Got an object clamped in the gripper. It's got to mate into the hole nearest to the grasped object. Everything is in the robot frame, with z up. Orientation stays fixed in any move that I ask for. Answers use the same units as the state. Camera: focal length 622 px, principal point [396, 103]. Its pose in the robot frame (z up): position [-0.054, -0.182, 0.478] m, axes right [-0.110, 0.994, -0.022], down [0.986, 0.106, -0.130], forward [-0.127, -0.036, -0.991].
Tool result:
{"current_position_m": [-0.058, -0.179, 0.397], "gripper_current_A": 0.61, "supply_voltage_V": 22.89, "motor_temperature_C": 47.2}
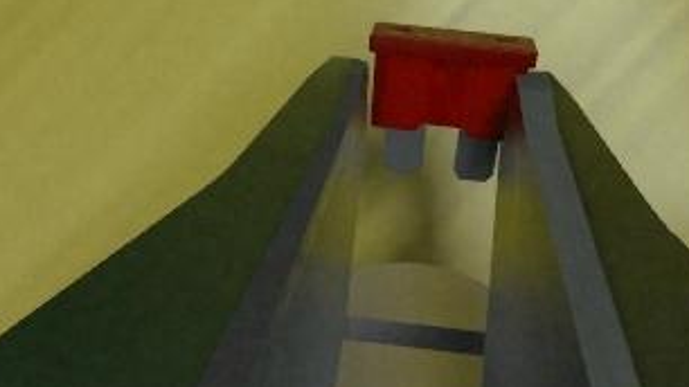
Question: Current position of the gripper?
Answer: [-0.058, -0.179, 0.397]
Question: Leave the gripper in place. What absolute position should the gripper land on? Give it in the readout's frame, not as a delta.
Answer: [-0.058, -0.179, 0.397]
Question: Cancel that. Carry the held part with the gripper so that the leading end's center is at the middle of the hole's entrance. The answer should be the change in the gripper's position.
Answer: [0.021, 0.000, -0.005]
